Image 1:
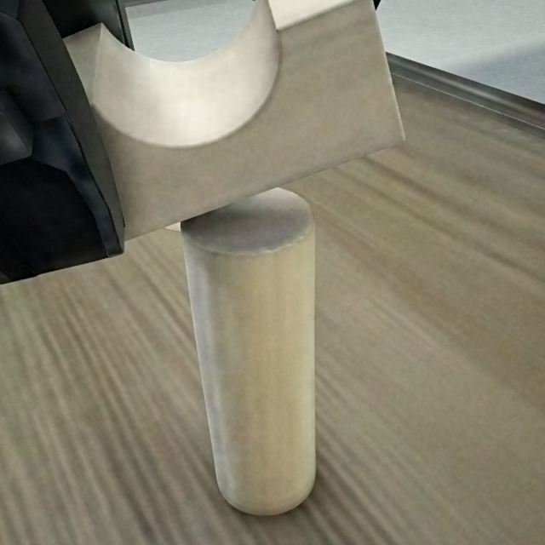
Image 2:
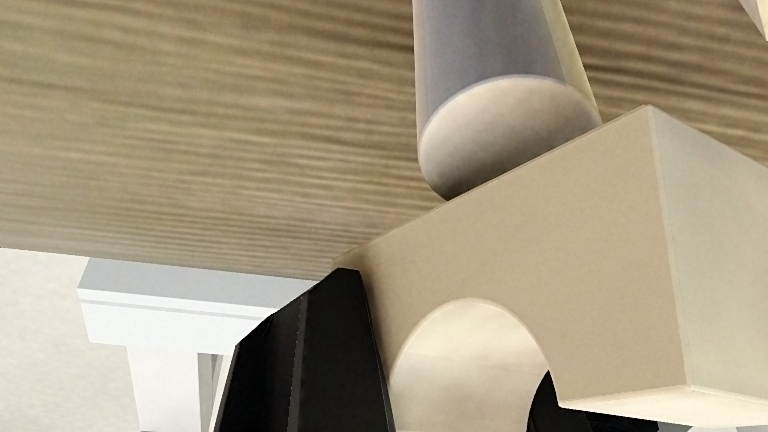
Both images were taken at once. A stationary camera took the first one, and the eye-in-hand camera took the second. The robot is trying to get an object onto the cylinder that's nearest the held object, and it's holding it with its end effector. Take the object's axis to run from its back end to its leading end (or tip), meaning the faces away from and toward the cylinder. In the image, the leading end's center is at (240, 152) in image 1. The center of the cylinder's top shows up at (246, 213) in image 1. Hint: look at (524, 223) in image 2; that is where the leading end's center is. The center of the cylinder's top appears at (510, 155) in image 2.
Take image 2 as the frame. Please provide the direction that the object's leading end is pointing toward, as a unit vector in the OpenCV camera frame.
[0.01, -0.92, 0.39]
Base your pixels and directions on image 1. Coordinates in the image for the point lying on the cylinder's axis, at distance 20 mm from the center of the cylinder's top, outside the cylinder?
(239, 127)
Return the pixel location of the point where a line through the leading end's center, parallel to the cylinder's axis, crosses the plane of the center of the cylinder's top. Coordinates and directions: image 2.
(512, 157)
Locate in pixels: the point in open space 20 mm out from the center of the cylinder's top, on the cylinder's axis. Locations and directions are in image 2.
(527, 247)
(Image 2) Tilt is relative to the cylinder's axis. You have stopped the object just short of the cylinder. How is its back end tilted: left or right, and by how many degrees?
Left, 6°
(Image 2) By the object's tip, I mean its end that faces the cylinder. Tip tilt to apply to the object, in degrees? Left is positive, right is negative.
+6°
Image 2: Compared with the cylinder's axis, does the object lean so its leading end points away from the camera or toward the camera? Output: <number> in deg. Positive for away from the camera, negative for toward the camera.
-21
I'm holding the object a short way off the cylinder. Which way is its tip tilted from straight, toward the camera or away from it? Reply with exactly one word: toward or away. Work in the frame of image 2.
toward
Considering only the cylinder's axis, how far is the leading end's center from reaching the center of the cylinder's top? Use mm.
14.9 mm
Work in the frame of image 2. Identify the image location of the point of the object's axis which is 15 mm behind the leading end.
(531, 324)
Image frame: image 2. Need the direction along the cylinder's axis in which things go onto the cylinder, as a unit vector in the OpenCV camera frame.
[0.01, -0.71, 0.70]
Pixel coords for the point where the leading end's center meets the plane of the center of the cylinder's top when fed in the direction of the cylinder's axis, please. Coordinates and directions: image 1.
(245, 215)
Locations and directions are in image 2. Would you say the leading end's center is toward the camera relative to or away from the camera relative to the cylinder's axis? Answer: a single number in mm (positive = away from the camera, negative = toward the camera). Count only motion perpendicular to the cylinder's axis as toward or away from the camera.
+0.6
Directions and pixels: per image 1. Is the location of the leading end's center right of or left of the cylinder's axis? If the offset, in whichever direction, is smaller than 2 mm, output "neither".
neither
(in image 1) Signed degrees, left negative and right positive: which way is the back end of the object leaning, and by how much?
-17°
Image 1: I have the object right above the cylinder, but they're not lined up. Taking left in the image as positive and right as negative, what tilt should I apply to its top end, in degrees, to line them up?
-17°
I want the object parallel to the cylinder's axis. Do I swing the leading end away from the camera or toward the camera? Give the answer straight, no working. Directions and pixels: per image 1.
Toward
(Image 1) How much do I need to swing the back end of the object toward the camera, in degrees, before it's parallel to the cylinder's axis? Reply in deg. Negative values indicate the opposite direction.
-13
